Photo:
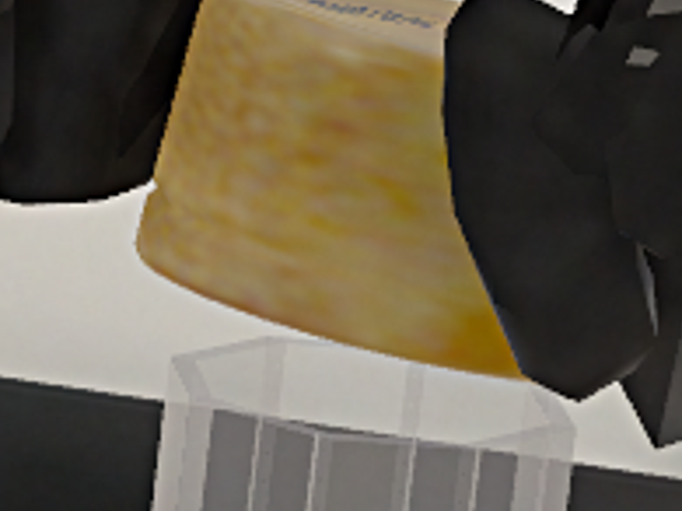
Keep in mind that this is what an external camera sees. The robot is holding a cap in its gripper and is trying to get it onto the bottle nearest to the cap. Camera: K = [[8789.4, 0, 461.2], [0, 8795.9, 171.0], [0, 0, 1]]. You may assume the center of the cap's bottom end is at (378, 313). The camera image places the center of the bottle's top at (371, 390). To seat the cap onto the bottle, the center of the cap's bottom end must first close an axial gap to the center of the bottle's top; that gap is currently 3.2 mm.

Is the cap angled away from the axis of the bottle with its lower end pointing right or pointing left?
Left
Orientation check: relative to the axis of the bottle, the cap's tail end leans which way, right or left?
Right
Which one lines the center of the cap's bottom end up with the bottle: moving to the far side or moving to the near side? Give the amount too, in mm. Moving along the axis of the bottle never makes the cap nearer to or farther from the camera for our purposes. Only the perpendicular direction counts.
5.1 mm to the near side
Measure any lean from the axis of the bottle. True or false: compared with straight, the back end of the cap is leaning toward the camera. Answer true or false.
false
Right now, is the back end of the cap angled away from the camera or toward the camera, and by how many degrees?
Away from the camera, 6 degrees
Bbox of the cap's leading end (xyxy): [132, 241, 624, 388]
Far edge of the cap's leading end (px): (380, 275)
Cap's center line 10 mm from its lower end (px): (421, 146)
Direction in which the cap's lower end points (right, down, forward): [-0.25, 0.96, 0.13]
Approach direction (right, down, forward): [-0.13, 0.96, 0.23]
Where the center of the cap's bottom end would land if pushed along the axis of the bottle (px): (371, 367)
